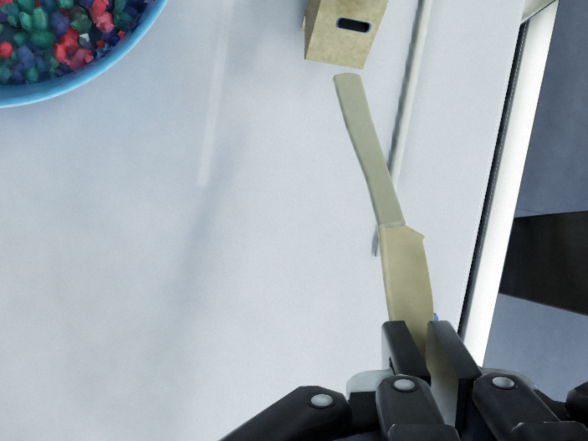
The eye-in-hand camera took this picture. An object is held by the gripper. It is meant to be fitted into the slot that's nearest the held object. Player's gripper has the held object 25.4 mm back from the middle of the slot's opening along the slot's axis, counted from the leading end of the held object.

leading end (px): [345, 74]
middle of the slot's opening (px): [353, 25]
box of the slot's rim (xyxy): [337, 18, 369, 32]
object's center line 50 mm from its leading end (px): [365, 159]
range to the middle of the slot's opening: 27.9 cm
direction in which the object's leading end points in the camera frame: [-0.10, -0.84, 0.53]
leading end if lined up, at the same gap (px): [354, 69]
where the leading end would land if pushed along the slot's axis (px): [344, 30]
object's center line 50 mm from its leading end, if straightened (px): [348, 173]
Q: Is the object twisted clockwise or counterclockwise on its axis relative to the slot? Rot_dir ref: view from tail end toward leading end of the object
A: counterclockwise
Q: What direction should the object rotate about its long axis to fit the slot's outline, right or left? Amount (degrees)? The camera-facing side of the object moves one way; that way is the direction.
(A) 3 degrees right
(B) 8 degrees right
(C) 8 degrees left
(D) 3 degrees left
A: B
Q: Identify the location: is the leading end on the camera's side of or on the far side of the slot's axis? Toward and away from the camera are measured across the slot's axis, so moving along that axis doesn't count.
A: far side
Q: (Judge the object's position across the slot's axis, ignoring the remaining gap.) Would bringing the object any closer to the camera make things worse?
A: No
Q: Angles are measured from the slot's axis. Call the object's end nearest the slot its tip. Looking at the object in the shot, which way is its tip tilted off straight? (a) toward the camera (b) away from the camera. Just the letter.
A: b
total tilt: 10 degrees
